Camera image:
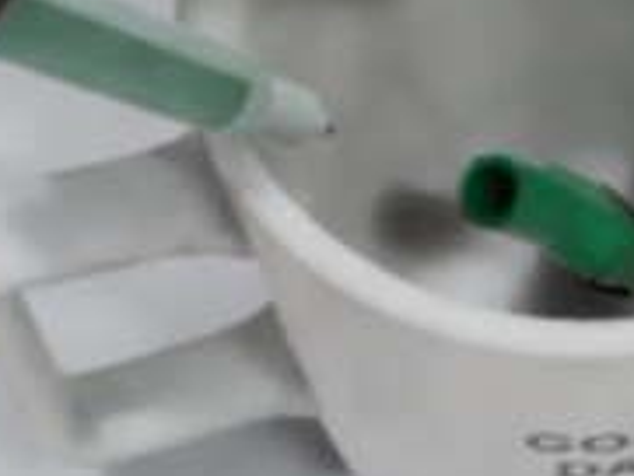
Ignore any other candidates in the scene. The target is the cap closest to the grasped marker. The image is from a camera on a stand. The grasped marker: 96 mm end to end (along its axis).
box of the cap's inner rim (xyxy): [466, 164, 515, 217]
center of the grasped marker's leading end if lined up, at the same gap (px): (372, 144)
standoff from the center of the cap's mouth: 34.3 mm
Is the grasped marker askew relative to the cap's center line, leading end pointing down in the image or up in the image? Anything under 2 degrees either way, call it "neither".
neither
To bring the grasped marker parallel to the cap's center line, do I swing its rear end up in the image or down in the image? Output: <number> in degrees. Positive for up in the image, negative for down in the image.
0.4
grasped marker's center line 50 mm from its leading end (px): (82, 37)
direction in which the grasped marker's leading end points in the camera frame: [0.37, 0.13, 0.92]
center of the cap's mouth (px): (490, 190)
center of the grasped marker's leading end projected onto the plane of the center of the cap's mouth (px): (452, 177)
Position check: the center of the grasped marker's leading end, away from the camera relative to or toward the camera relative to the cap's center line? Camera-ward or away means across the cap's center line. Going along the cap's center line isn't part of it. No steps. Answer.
away
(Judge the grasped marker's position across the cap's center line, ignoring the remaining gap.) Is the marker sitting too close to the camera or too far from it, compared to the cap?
Too far
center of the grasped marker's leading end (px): (330, 130)
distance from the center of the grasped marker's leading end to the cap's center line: 6.0 mm
